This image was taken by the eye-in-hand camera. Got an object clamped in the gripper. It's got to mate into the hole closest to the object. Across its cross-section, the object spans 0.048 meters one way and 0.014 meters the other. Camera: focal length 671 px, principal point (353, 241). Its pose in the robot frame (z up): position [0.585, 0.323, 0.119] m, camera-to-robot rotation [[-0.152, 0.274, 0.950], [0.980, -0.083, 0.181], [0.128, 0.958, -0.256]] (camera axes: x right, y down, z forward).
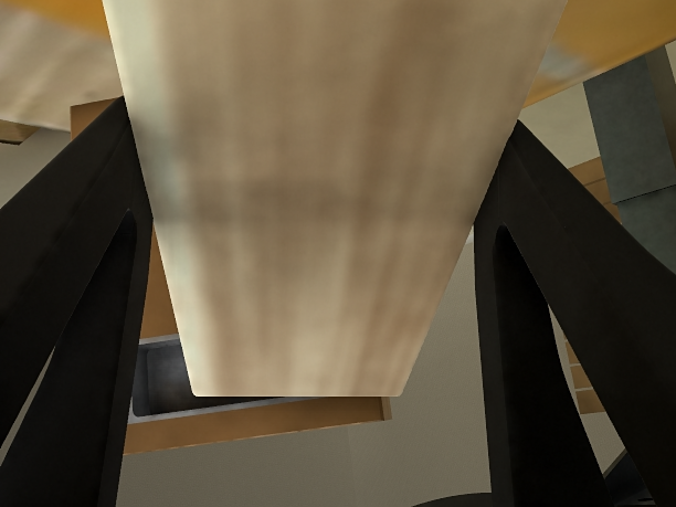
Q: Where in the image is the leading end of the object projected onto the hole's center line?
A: (217, 365)
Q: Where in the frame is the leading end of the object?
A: (299, 370)
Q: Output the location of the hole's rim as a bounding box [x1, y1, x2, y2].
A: [129, 316, 334, 417]
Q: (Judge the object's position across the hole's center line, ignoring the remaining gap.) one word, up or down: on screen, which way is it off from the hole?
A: down
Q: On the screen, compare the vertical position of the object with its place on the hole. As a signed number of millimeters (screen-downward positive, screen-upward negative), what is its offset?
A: +1.4 mm
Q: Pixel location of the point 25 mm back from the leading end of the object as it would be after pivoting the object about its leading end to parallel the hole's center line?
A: (272, 363)
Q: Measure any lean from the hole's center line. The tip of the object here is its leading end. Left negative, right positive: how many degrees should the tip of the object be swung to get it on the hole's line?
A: 13°
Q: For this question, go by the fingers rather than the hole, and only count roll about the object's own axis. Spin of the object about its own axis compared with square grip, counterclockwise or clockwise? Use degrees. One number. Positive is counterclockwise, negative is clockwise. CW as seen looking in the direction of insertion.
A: +1
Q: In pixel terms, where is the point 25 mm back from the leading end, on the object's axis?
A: (303, 319)
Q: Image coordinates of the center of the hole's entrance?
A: (229, 367)
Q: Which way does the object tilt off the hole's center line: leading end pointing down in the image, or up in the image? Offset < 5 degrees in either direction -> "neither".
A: Down
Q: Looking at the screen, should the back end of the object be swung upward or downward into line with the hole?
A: downward
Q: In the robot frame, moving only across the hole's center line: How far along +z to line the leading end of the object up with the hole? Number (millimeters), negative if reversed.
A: -3.9
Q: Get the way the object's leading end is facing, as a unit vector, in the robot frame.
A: [0.95, 0.00, 0.33]
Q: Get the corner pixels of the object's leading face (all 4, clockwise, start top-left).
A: (197, 342), (397, 344), (402, 398), (192, 398)
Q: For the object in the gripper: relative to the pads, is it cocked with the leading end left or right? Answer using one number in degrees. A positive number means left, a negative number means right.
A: +1
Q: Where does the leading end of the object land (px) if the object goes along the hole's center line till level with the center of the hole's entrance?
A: (307, 372)
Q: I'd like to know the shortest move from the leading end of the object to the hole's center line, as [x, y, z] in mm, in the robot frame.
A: [5.6, -18.9, -3.9]
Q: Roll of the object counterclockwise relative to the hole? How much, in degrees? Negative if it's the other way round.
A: -5
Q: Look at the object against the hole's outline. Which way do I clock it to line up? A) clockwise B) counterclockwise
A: B
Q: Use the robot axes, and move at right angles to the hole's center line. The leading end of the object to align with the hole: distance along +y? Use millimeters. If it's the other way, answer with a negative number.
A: -18.9
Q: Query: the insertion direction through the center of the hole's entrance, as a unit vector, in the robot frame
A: [0.96, 0.28, 0.00]
